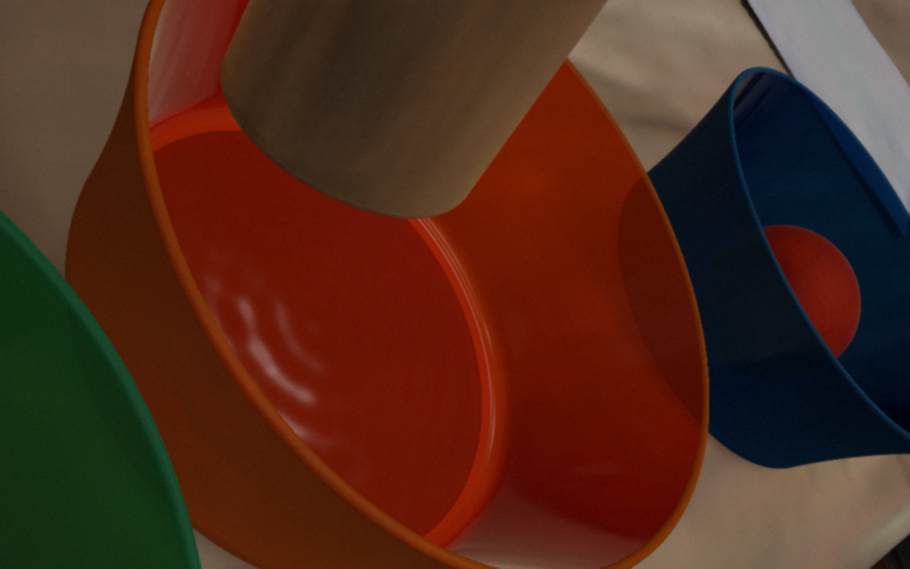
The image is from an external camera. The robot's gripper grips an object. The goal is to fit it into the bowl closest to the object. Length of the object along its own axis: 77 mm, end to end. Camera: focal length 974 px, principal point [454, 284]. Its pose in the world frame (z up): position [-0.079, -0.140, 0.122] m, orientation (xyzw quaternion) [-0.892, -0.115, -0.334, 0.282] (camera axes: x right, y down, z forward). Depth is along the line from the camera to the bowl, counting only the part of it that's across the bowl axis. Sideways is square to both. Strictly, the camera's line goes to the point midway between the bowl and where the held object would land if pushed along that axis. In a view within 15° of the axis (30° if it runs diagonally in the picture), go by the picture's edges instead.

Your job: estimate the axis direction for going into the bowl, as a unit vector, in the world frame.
[0.00, 0.00, -1.00]
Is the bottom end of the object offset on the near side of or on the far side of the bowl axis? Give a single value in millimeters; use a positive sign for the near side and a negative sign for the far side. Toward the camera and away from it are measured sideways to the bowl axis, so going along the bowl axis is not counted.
22.2
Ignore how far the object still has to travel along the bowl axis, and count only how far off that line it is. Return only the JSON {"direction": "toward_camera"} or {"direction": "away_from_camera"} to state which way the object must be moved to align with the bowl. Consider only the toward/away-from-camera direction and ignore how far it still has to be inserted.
{"direction": "away_from_camera"}
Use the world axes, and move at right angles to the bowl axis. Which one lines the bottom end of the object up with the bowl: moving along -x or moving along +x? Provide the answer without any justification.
+x
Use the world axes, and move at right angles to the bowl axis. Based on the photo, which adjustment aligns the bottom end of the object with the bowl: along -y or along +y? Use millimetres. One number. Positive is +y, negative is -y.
5.4
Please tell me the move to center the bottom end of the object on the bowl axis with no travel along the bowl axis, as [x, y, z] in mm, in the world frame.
[31.5, 5.4, 0.0]
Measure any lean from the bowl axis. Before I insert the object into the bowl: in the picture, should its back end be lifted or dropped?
Dropped
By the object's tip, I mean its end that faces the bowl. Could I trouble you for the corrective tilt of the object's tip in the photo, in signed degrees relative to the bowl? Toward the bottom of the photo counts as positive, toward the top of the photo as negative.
-17°
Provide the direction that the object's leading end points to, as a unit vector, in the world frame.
[0.20, -0.22, -0.95]
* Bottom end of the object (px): [349, 124]
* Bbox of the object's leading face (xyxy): [218, 37, 468, 222]
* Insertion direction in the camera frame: [-0.66, 0.43, 0.62]
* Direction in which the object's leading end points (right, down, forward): [-0.48, 0.67, 0.57]
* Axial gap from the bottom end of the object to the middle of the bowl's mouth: 6.9 mm
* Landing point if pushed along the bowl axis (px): [321, 149]
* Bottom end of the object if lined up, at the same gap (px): [511, 194]
